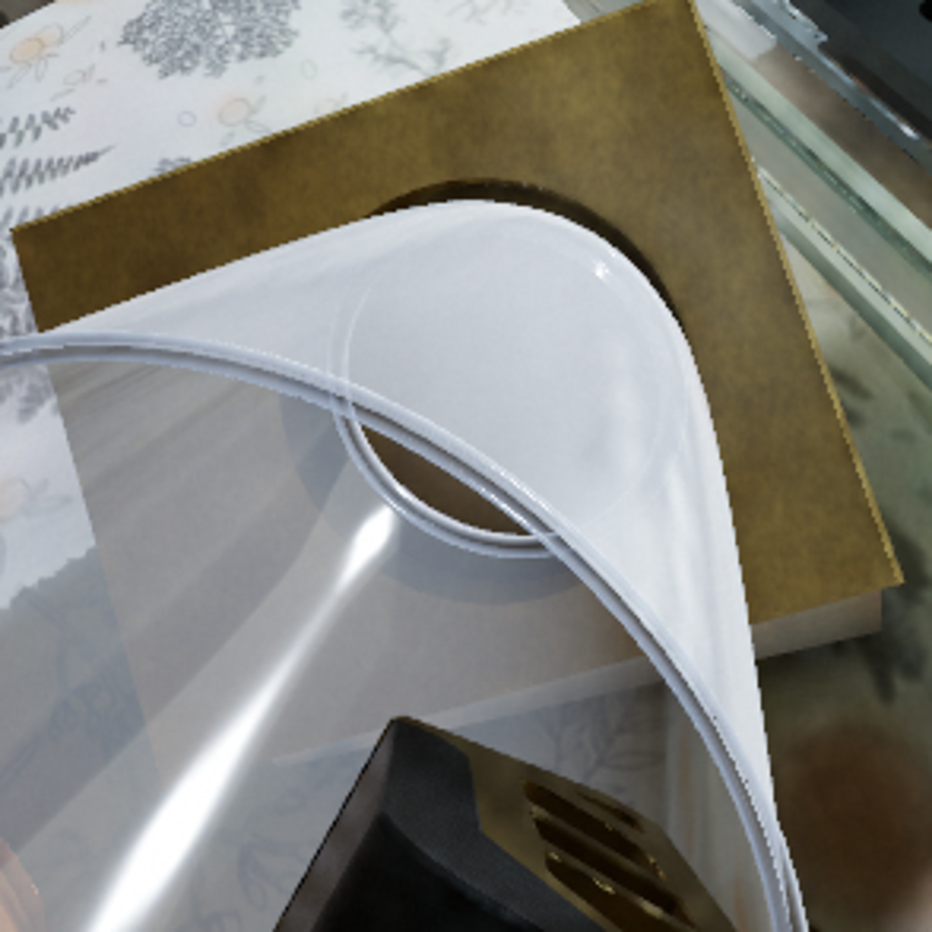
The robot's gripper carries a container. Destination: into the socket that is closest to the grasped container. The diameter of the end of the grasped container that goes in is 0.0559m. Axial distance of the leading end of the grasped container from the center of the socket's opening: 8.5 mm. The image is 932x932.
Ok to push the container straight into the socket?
No. Swing the container's tail end 5° right and 16° up in the image, pivoting on its leading end. Shift the container 0.45 cm left and 0.19 cm down in the image. Then guide it straight in.
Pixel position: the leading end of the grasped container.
[503, 381]
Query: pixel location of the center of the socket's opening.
[480, 388]
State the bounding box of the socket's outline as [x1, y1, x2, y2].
[279, 178, 694, 604]
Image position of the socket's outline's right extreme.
[694, 393]
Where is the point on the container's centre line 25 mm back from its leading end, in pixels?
[454, 462]
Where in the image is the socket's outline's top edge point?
[480, 178]
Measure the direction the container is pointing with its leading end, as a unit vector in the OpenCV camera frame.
[0.27, -0.19, 0.94]
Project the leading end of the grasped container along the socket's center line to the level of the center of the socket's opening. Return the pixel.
[512, 375]
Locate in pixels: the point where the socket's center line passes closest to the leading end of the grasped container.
[470, 395]
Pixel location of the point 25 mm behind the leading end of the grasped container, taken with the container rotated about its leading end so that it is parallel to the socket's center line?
[470, 403]
